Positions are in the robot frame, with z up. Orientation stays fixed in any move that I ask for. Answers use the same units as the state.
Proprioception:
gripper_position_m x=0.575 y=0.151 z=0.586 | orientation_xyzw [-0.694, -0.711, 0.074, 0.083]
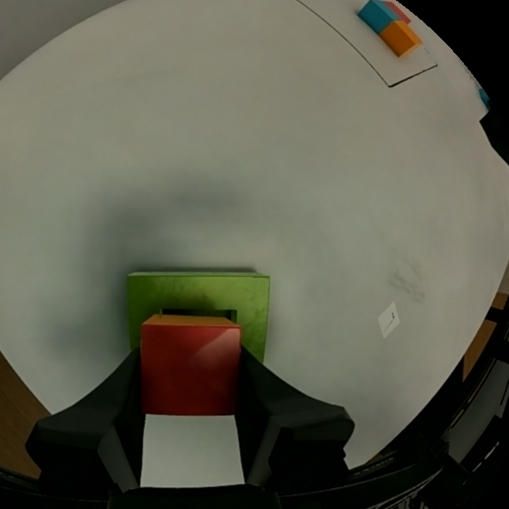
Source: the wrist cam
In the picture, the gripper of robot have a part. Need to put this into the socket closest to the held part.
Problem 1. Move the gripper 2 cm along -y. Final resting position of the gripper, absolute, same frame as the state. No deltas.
x=0.575 y=0.131 z=0.586
